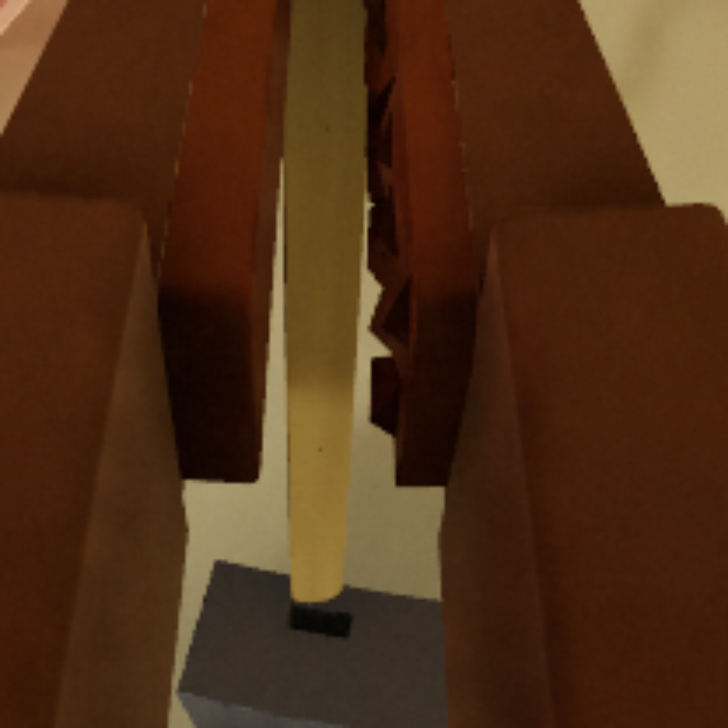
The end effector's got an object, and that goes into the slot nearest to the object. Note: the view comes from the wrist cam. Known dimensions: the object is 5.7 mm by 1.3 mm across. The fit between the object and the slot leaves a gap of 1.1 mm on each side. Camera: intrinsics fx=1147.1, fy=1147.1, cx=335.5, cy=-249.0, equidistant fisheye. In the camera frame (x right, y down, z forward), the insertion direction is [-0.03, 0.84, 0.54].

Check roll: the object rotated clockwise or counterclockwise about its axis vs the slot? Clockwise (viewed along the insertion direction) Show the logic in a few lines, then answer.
Across its leading end, its midline runs from [294, 599] to [336, 594]
Matched to the slot, that would run from [295, 593] to [336, 600]
So it's rolled about 21° counterclockwise
So: counterclockwise

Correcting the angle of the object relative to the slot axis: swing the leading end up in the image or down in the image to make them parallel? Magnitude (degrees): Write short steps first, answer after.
Leading end at [315, 596]
50 mm back along its center line: [320, 376]
If it were straight, that would be at [323, 445]
The difference has a component of 70.4 px up in the image
At about 10.52 px/mm, that's 70.4 / 10.52 = 6.7 mm
Its back end leans asin(6.7 / 50) = 8° that way, so its leading end points down in the image
So: 8° up
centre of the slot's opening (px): [319, 621]
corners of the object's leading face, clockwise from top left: [294, 595], [335, 589], [337, 598], [295, 604]
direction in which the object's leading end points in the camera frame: [-0.02, 0.91, 0.42]
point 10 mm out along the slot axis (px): [320, 602]

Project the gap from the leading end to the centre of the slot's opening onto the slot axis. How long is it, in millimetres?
Hard to tell from nearly end-on: roughly 1 to 18 mm. A look from the side would help.
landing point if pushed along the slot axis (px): [314, 619]
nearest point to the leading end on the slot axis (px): [320, 598]
